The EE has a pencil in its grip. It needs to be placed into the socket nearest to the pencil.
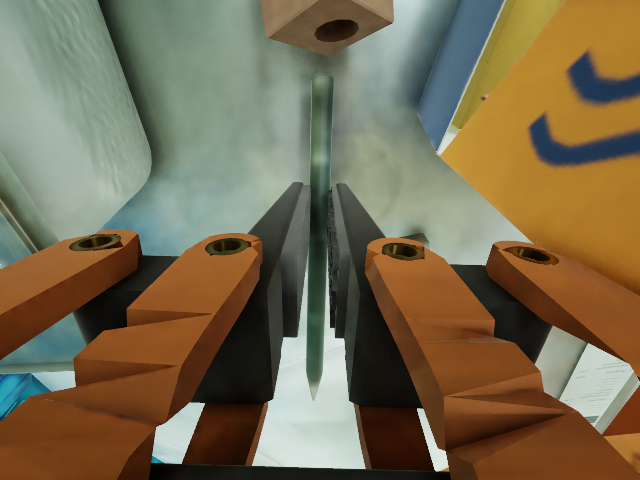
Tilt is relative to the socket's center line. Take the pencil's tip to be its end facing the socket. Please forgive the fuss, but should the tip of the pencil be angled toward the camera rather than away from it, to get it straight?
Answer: Yes
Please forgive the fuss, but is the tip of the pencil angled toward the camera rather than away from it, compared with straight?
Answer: No
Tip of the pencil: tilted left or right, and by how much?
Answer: Right by 8°
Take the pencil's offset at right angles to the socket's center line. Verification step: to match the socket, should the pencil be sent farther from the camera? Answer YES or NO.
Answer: NO
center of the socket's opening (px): [336, 31]
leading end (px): [322, 76]
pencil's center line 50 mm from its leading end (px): [318, 212]
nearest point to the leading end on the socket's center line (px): [338, 53]
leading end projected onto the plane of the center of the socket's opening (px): [321, 59]
